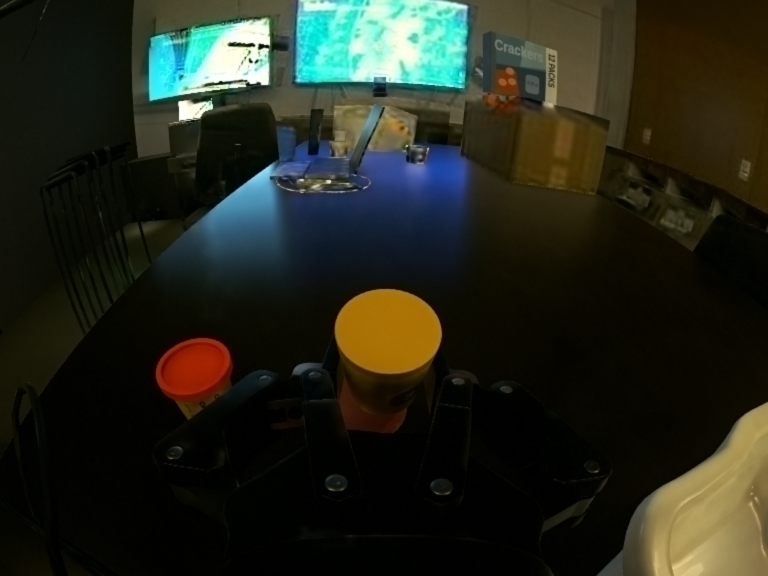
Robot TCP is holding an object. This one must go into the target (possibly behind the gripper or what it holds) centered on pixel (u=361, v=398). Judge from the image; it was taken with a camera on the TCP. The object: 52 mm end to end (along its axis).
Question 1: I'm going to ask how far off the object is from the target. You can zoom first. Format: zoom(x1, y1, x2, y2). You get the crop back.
zoom(210, 240, 450, 480)
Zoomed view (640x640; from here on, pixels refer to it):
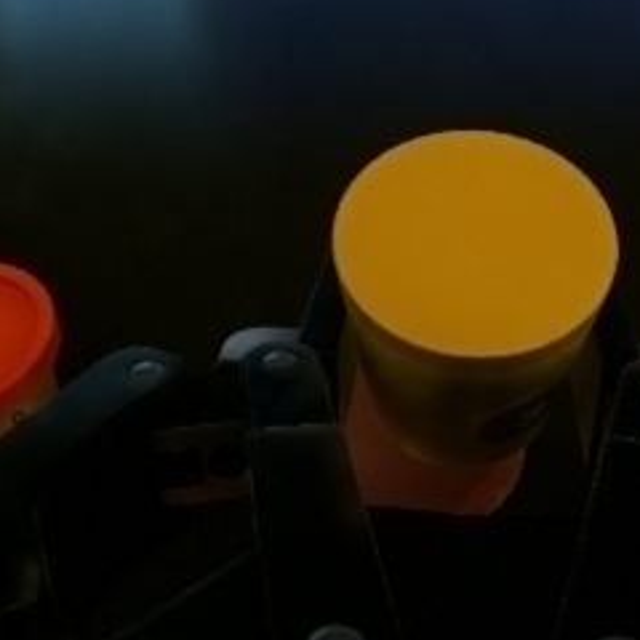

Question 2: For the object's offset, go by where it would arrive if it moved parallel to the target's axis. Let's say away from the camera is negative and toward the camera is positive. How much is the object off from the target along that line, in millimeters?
+1.5 mm

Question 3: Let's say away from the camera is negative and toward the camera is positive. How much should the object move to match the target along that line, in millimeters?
-1.5 mm

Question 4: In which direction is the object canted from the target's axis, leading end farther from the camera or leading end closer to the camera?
Farther

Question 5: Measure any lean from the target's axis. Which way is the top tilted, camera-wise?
Toward the camera.

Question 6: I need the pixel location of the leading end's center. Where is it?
[461, 386]

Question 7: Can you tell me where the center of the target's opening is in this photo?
[402, 421]

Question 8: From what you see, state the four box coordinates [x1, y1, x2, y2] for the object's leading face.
[369, 311, 551, 469]

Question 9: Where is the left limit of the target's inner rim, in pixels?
[298, 415]

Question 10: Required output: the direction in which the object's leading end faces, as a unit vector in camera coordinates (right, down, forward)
[-0.05, 0.70, 0.71]

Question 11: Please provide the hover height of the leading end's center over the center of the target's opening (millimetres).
13.7 mm

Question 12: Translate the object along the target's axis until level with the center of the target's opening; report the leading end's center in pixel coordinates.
[458, 428]

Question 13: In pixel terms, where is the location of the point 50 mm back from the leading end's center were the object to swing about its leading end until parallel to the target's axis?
[474, 188]
